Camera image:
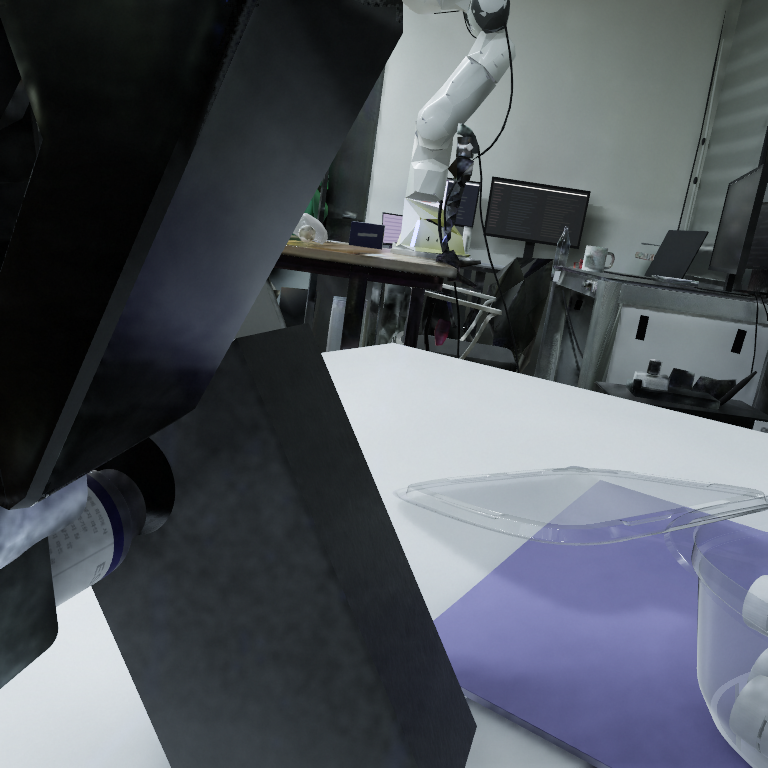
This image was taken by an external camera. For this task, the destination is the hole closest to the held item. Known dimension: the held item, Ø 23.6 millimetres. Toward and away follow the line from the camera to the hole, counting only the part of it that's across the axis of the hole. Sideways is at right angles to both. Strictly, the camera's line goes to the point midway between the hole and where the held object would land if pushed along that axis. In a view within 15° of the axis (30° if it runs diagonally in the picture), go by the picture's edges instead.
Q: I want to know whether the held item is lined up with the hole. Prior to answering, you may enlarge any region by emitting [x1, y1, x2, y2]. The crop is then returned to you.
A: [20, 390, 240, 610]
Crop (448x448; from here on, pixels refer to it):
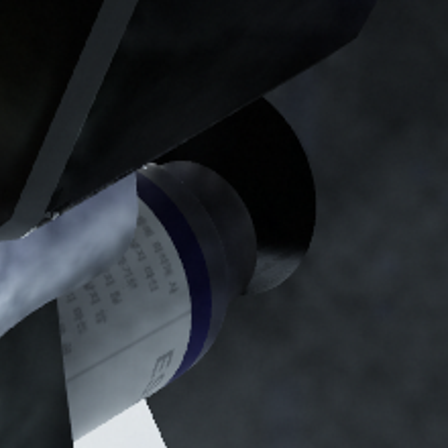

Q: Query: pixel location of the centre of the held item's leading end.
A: x=194, y=234

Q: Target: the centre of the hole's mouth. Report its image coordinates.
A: x=218, y=186

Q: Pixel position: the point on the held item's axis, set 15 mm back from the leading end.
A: x=80, y=290

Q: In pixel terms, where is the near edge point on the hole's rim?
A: x=301, y=145

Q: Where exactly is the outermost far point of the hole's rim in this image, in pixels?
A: x=139, y=224

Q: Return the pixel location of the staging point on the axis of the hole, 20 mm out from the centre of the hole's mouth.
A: x=73, y=253

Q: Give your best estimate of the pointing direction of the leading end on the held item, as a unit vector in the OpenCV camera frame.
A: [0.34, -0.19, 0.92]

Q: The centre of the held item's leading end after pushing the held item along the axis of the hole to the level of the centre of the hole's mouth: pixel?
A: x=225, y=219
